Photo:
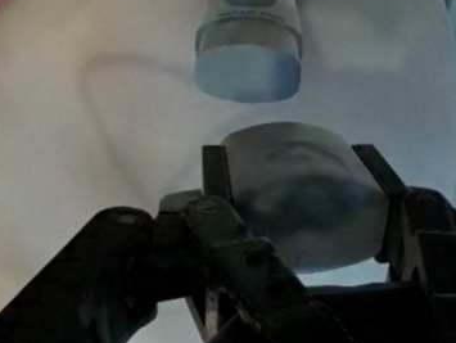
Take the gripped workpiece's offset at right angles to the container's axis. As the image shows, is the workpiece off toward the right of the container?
Yes
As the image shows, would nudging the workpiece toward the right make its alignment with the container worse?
Yes
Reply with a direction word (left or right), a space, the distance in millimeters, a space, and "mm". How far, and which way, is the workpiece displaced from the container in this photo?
right 13.3 mm
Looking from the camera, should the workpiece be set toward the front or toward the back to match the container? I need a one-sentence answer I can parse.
It should be set toward the front.
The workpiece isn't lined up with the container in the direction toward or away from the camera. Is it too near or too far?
Too far
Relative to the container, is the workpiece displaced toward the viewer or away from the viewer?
Away from the viewer
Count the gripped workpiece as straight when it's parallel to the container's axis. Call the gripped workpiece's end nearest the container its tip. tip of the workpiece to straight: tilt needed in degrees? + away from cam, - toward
-12°
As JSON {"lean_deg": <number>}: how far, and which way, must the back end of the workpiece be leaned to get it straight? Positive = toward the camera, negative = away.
{"lean_deg": -12}
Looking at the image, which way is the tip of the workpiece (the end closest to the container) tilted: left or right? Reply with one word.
left
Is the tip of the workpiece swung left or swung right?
It's swung left.
